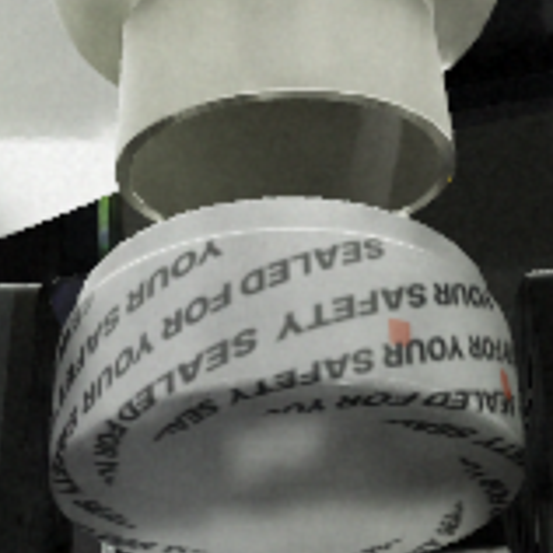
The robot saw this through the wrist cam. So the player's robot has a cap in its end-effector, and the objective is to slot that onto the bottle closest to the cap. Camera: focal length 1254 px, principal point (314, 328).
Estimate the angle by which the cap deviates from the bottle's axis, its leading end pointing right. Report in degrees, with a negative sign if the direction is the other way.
0

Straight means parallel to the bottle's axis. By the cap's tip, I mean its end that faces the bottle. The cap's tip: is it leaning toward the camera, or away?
away

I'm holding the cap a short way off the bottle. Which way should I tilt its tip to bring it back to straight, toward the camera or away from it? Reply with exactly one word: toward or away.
toward

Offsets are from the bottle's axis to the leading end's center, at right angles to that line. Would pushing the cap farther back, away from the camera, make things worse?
No

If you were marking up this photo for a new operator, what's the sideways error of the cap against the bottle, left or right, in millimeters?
Left, 0.8 mm

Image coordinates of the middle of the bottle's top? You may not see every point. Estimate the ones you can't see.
(286, 179)

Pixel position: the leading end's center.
(284, 318)

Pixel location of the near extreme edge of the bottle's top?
(283, 90)

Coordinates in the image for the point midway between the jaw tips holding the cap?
(282, 306)

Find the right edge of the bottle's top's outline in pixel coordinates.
(457, 171)

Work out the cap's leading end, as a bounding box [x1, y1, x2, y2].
[77, 194, 488, 413]

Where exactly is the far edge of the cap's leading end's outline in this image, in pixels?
(288, 412)

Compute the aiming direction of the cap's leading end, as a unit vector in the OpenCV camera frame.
[-0.04, -0.86, 0.52]

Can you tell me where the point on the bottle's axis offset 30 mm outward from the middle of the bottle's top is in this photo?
(300, 485)

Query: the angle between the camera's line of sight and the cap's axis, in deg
58°

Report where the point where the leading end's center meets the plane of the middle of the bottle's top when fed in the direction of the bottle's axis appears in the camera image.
(277, 170)
